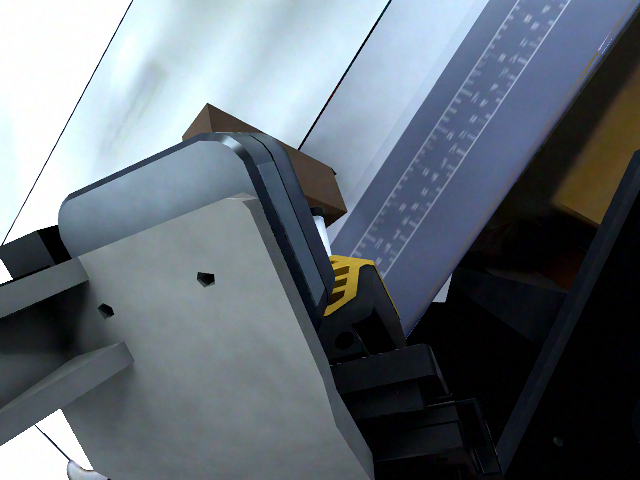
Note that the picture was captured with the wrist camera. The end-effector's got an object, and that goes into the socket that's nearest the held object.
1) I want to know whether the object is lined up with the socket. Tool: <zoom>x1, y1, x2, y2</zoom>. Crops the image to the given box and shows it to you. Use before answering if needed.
<zoom>260, 160, 360, 260</zoom>
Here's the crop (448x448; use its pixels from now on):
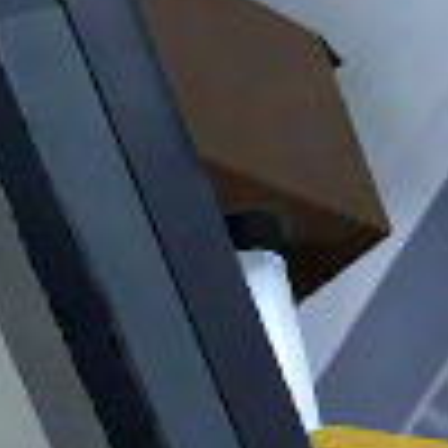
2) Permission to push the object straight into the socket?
Not yet. Tilt the object's tail end 6 degrees to the right, pivoting on its leading end. Move the object 4.5 mm toward the viewer. Then push it straight in.
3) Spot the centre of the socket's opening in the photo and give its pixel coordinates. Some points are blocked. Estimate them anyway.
x=239, y=238
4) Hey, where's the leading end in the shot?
x=249, y=268
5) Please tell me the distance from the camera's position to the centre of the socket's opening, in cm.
18.5 cm
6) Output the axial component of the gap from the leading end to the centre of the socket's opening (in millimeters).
1.6 mm
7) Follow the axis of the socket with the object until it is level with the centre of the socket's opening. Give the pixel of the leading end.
x=246, y=258
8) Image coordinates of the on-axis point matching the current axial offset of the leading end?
x=242, y=249
